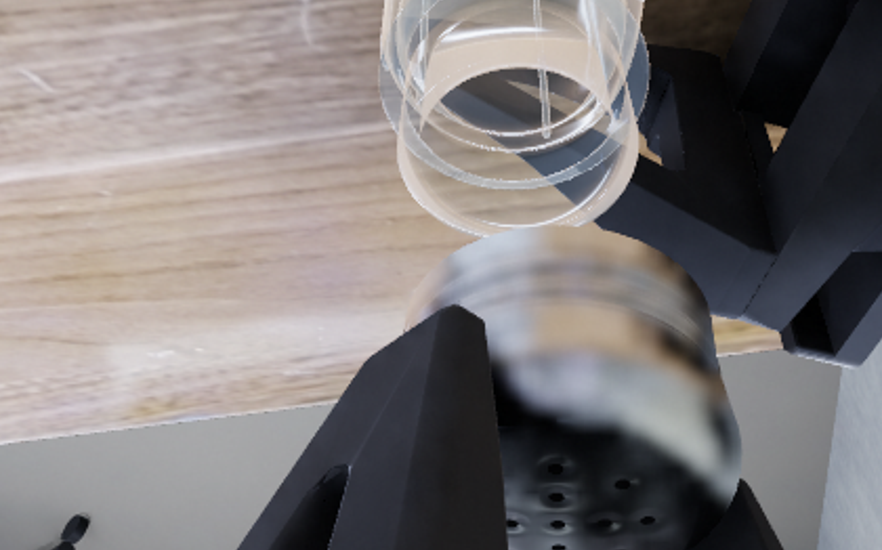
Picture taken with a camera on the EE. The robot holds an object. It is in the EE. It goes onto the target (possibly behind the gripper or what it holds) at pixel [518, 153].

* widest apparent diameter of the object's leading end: 306 px
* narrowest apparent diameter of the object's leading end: 206 px
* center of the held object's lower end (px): (557, 338)

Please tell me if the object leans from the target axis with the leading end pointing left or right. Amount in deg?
right, 4°

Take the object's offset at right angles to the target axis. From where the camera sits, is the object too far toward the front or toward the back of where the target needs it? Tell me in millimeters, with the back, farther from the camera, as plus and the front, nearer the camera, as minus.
+8.7 mm

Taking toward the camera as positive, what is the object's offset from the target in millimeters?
-8.7 mm
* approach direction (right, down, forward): [-0.05, -0.60, 0.79]
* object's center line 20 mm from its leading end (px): (558, 509)

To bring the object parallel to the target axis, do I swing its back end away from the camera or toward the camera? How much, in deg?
away, 1°
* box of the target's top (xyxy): [397, 49, 638, 242]
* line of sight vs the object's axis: 49°
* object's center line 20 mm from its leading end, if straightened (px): (573, 510)
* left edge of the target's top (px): (396, 162)
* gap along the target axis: 22.3 mm
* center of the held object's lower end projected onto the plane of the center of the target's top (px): (545, 205)
